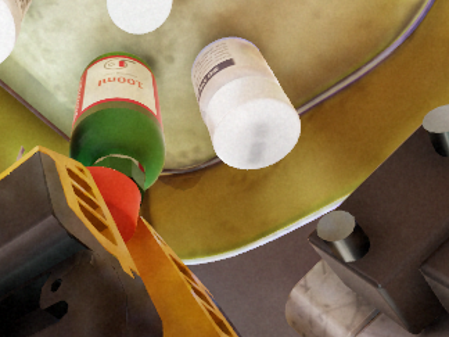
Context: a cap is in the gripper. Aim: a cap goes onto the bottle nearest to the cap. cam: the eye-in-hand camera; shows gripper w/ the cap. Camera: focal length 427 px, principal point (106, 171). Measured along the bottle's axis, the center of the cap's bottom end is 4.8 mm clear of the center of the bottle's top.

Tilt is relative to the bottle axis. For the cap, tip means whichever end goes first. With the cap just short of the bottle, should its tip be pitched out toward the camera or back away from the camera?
Back away from the camera
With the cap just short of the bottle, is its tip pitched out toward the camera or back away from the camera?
Out toward the camera
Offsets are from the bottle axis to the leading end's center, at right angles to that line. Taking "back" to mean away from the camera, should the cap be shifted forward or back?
back
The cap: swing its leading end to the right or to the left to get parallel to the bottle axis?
Left
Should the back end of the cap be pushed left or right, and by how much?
Right, 9°
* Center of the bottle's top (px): (115, 196)
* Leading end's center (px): (102, 192)
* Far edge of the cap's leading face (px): (102, 216)
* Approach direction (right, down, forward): [0.03, -0.63, 0.78]
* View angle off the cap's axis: 50°
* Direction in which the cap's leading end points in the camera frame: [0.19, -0.71, 0.68]
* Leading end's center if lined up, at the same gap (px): (114, 205)
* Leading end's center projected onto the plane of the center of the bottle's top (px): (103, 184)
